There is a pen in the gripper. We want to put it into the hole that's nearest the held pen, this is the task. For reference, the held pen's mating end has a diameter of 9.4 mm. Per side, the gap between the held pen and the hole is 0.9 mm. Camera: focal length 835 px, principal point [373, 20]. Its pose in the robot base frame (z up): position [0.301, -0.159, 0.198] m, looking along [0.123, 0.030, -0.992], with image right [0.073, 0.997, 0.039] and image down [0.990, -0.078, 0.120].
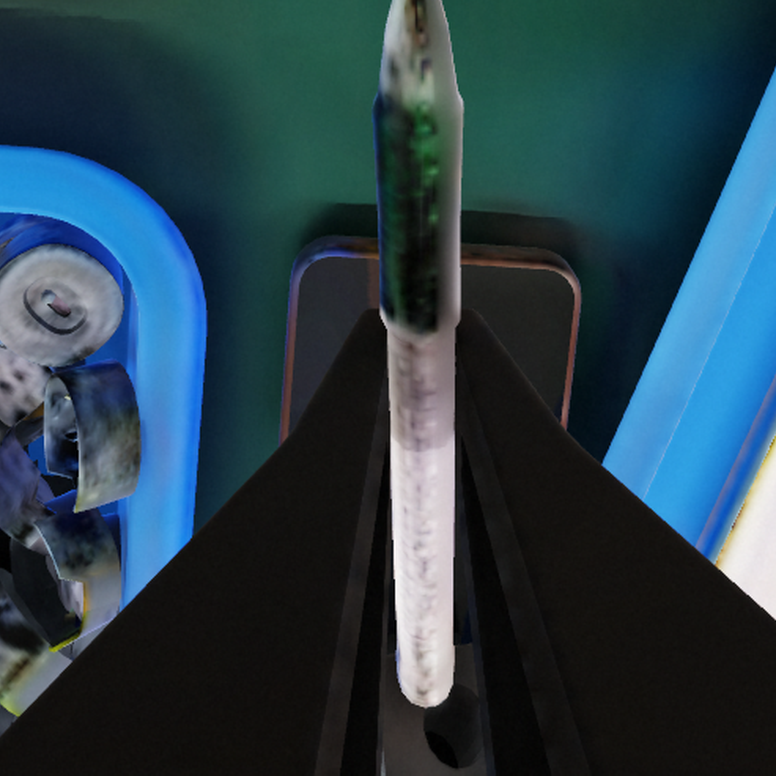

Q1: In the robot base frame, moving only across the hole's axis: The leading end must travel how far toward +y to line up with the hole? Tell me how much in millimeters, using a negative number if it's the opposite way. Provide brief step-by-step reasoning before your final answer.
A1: Move to the right ≈ 6.2 mm, along [0.15, 0.99, -0.01]
Move toward the bottom of the picture ≈ 3.8 mm, along [0.52, -0.07, 0.85]
y: 6.2 × 0.99 + 3.8 × -0.07 = 5.9 mm
So: 5.9
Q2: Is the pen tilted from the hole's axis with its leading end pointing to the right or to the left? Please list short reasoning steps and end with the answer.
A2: Leading end at [425, 679]
50 mm back along its center line: [424, 478]
If it were straight, that would be at [477, 565]
The difference has a component of 45.6 px to the left
At about 7.55 px/mm, that's 45.6 / 7.55 = 6.0 mm
Its back end leans asin(6.0 / 50) = 7° that way, so its leading end points to the right
So: right
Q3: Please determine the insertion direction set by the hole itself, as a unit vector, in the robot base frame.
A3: [0.84, -0.13, -0.53]
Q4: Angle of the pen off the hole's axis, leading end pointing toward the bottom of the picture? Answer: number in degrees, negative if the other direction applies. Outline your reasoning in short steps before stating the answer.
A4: Leading end at [425, 679]
50 mm back along its center line: [424, 478]
If it were straight, that would be at [477, 565]
The difference has a component of 90.2 px toward the top of the picture
At about 8.33 px/mm, that's 90.2 / 8.33 = 10.8 mm
Its back end leans asin(10.8 / 50) = 12° that way, so its leading end points toward the bottom of the picture
So: 12
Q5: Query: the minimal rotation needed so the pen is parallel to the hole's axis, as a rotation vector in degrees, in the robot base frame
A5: [-2, 13, -6]
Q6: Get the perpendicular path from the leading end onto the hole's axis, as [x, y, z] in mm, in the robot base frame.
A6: [2.9, 5.8, 3.2]
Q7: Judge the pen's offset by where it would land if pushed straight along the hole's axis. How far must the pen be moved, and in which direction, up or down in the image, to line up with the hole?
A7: 3.8 mm down
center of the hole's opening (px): [456, 724]
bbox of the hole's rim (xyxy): [423, 683, 488, 768]
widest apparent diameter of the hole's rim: 85 px
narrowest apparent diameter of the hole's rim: 65 px
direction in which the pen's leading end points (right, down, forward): [0.03, 0.90, 0.44]
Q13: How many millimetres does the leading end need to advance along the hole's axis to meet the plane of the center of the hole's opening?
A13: Hard to tell from nearly end-on: probably 2 to 21 mm. A look from the side would help.
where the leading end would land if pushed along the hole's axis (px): [418, 694]
